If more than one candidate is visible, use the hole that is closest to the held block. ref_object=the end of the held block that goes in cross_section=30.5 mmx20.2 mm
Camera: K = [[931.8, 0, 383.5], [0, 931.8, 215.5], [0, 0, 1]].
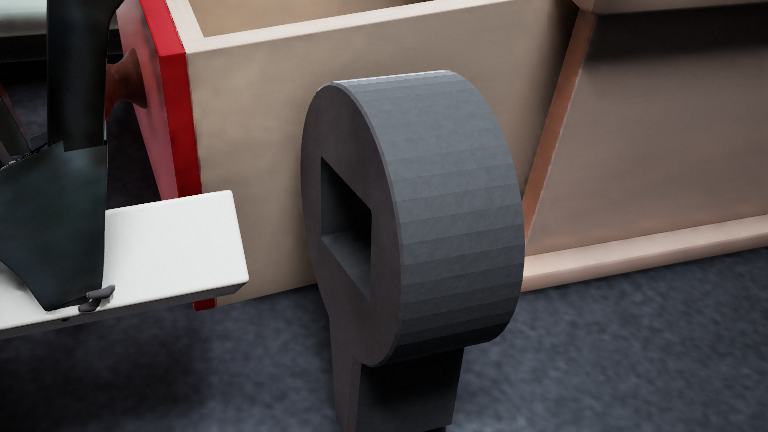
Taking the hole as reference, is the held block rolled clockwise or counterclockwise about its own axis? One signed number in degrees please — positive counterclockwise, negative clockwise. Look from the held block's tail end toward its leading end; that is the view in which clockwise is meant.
35

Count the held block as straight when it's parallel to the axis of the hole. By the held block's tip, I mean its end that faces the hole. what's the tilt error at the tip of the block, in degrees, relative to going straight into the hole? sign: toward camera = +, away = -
+5°

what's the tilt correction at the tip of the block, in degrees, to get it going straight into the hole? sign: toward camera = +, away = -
-5°

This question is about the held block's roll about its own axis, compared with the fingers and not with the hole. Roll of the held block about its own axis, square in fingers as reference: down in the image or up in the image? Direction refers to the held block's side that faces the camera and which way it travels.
Up

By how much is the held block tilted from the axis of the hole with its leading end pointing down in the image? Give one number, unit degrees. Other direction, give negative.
-1

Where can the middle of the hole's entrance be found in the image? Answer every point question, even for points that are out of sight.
(344, 225)

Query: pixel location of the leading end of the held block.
(234, 244)

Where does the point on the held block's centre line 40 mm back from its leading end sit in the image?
(50, 278)

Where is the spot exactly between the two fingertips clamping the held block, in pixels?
(69, 301)

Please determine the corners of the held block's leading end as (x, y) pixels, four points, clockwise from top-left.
(231, 188), (250, 282), (237, 293), (221, 211)

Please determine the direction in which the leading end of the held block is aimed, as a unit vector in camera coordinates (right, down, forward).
[0.95, -0.17, 0.27]

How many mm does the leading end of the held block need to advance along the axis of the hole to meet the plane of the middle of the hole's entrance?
26.3 mm

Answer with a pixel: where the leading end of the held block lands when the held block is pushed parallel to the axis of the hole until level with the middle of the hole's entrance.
(343, 226)

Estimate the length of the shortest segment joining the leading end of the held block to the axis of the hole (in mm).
0.6 mm
